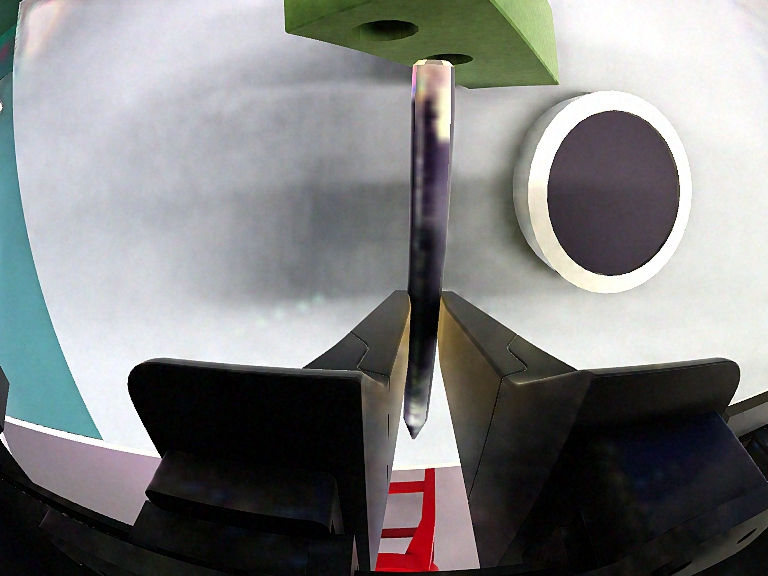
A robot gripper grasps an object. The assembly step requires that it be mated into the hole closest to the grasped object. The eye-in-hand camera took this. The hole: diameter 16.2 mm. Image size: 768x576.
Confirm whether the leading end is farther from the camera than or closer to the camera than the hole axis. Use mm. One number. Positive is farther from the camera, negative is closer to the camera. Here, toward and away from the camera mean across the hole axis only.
-0.2
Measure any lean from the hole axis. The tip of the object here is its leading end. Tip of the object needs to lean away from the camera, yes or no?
Yes
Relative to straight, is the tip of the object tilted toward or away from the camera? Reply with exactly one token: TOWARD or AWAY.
TOWARD
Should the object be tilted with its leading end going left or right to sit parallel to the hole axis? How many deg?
left, 4.8 degrees
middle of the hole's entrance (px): (383, 31)
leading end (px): (433, 61)
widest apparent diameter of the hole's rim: 69 px
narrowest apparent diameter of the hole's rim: 21 px
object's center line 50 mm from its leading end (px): (426, 260)
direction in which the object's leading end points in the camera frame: [0.00, -0.88, -0.47]
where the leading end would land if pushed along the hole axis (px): (431, 28)
